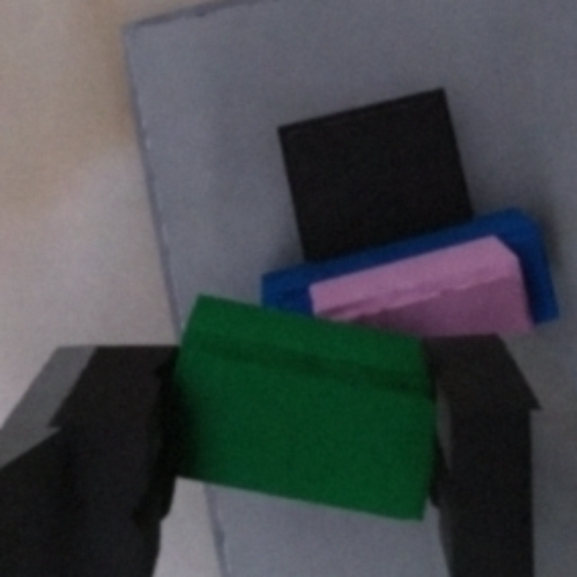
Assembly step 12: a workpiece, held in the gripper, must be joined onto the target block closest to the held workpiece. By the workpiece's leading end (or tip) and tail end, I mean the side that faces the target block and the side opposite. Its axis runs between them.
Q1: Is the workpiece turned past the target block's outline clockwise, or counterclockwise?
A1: clockwise
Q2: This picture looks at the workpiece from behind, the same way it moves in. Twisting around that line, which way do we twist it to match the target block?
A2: Counterclockwise.
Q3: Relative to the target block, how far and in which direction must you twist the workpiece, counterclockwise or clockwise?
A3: Twist it 24° counterclockwise.
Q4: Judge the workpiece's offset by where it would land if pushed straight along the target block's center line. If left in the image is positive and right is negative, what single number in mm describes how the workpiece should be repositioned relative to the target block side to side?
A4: -18.6 mm
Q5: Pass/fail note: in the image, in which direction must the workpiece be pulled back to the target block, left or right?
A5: Right
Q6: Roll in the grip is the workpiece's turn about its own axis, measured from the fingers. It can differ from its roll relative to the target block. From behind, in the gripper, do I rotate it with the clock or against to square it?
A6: against
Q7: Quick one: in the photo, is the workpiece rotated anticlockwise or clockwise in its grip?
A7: It's rotated clockwise in its grip.
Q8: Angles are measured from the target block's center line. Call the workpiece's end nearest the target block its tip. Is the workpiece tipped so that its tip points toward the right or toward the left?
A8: Its tip points toward the right.
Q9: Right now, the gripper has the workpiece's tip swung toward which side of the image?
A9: Right
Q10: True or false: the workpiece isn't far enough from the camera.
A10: True
